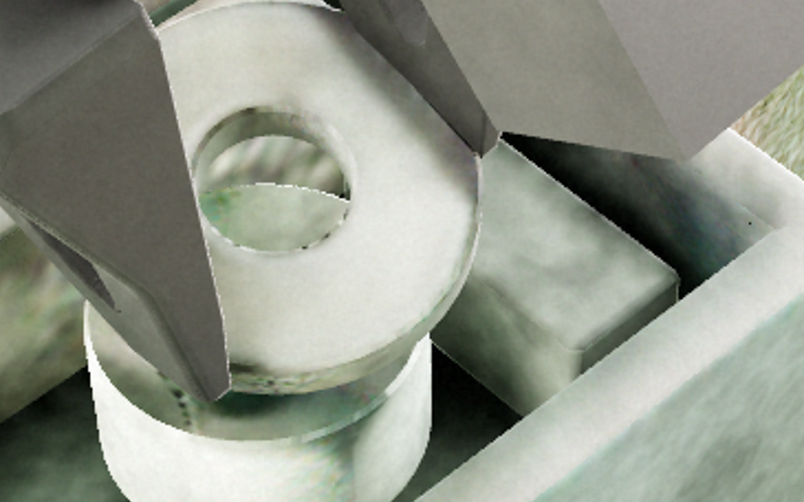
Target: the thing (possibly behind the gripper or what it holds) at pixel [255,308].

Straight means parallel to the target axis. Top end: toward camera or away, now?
toward

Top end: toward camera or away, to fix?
away

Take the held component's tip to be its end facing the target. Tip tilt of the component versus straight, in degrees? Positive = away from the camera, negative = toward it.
+16°

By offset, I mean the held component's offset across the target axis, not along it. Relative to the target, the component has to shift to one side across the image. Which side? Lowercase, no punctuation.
left

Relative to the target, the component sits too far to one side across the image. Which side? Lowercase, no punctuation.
right

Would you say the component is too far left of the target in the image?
No

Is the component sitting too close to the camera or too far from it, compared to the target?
Too far

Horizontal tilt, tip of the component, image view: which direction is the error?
Left
